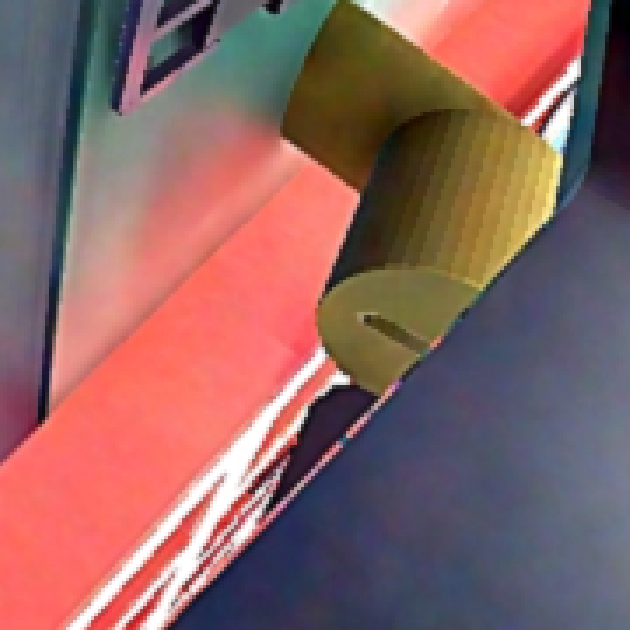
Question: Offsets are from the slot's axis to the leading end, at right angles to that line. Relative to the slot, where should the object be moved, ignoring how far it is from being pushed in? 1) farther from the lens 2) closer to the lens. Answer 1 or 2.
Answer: 2
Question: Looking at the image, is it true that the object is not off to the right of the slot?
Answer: Yes
